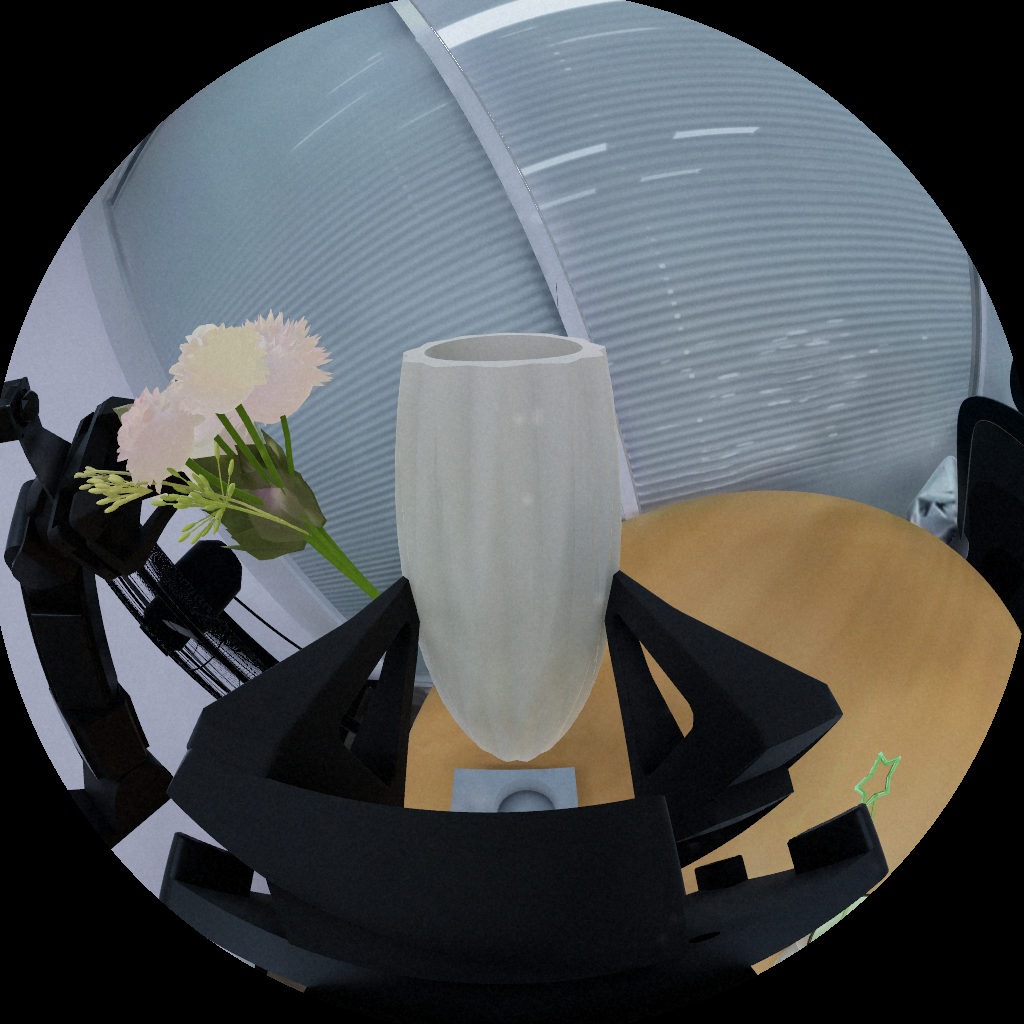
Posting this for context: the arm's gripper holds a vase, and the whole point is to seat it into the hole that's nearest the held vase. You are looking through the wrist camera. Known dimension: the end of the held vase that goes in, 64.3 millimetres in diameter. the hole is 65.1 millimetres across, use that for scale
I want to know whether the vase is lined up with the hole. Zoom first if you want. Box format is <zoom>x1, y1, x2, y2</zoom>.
<zoom>200, 380, 780, 960</zoom>
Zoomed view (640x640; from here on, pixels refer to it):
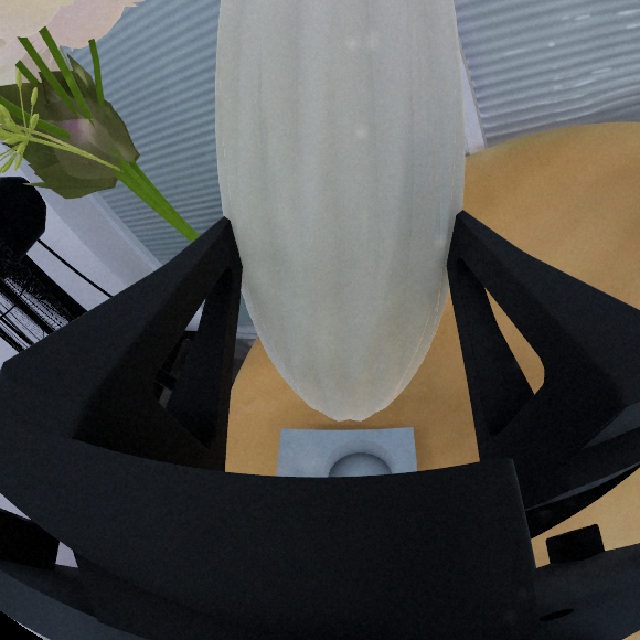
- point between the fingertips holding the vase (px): (342, 229)
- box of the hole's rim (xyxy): [324, 439, 395, 500]
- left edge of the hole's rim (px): (324, 470)
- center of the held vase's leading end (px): (349, 383)
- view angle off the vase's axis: 20°
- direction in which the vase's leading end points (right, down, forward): [0.02, 0.81, 0.58]
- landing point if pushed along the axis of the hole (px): (355, 469)
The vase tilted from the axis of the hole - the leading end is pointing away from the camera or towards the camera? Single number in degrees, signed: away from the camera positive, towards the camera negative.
10
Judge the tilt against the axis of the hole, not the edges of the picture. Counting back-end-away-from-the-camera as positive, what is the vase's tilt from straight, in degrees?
-10 degrees
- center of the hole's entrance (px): (359, 469)
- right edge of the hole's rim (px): (395, 466)
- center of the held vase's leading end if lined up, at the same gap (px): (357, 382)
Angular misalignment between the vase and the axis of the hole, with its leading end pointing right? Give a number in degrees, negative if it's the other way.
-1
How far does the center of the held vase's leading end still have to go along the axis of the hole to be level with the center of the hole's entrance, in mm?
Unclear at this size: probably 157 to 198 mm. A closer look would help.
